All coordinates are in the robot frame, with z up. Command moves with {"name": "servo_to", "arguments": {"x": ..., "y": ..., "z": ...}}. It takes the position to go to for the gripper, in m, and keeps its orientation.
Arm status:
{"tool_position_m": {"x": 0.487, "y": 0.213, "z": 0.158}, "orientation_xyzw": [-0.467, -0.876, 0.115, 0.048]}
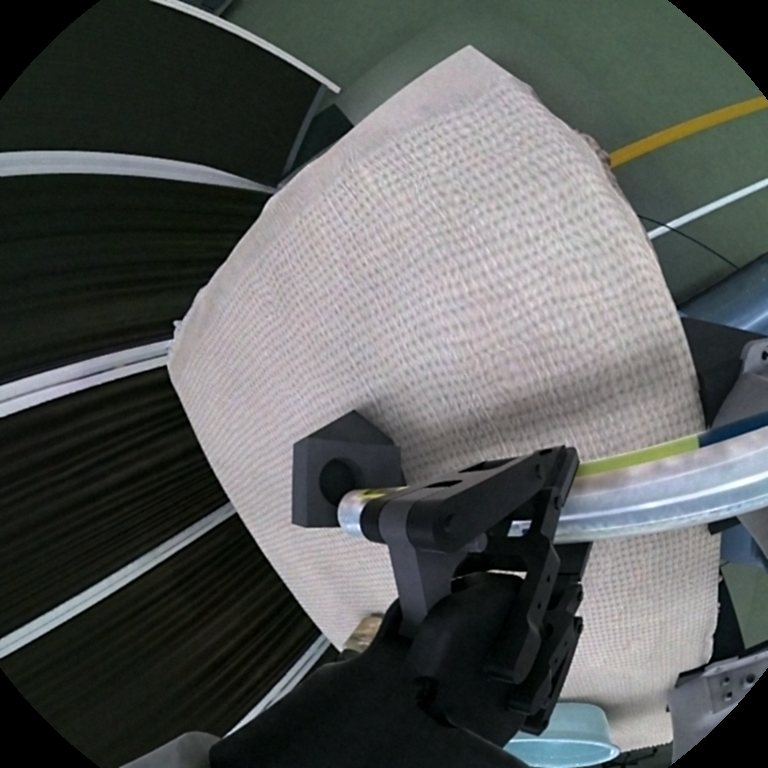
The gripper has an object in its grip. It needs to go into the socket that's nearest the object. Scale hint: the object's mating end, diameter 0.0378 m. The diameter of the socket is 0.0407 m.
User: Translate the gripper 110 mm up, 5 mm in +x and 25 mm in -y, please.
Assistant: {"name": "servo_to", "arguments": {"x": 0.492, "y": 0.188, "z": 0.268}}
